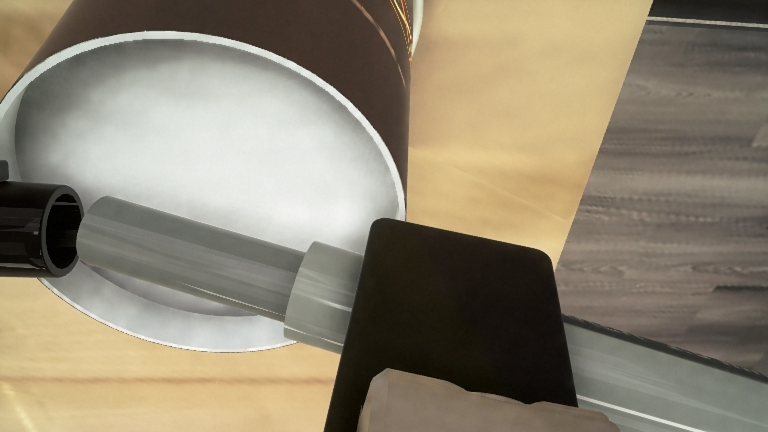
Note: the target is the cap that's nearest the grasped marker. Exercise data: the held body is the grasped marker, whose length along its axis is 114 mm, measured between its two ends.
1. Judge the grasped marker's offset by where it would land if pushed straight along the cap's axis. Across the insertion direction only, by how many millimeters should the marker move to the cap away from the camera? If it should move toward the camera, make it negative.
+6.5 mm
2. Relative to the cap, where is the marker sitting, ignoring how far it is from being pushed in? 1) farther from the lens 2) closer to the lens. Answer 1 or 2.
2
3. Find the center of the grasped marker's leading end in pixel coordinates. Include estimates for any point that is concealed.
(100,229)
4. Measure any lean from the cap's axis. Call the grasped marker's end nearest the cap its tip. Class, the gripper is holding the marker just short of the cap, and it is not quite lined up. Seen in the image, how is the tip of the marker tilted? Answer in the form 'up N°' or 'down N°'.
up 13.8°
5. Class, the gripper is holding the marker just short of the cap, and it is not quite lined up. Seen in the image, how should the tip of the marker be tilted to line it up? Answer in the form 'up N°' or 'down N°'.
down 13.8°
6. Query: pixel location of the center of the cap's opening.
(65,231)
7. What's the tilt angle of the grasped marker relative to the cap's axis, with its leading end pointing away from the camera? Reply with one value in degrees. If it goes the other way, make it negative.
9.0
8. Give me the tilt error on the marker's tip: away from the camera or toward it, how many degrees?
Away from the camera, 9.0°
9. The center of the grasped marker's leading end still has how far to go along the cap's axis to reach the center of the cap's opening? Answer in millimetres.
7.1 mm
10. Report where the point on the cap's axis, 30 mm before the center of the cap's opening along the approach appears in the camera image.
(287,239)
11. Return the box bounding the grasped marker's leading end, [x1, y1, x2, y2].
[76, 195, 121, 263]
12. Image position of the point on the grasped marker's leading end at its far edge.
(118,231)
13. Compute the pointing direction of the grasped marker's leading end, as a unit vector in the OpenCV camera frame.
[-0.96, -0.27, 0.06]
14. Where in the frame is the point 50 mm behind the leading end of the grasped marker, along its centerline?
(484,342)
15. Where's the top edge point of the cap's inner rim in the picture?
(67,192)
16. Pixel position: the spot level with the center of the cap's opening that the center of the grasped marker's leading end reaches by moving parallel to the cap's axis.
(40,227)
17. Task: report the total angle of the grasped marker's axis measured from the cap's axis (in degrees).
16.4 degrees
